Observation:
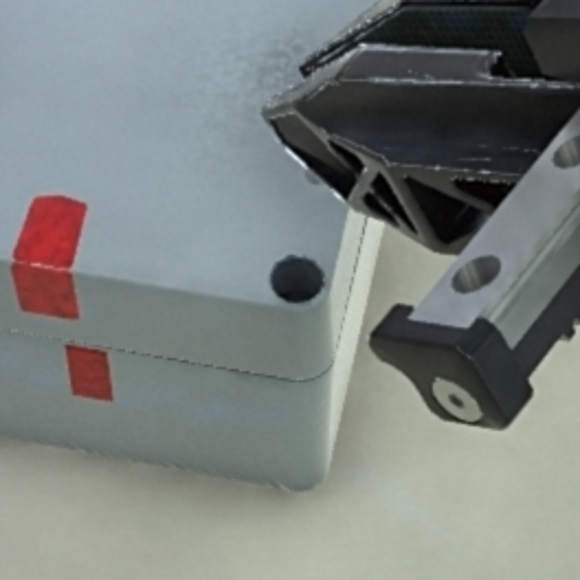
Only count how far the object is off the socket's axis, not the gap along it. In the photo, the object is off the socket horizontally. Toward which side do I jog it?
The left side
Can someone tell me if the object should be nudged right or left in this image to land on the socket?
It should be nudged left.
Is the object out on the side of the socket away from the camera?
Yes
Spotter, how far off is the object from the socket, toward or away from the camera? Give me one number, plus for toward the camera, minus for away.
-7.5 mm
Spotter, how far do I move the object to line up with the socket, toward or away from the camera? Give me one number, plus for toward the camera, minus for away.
+7.5 mm
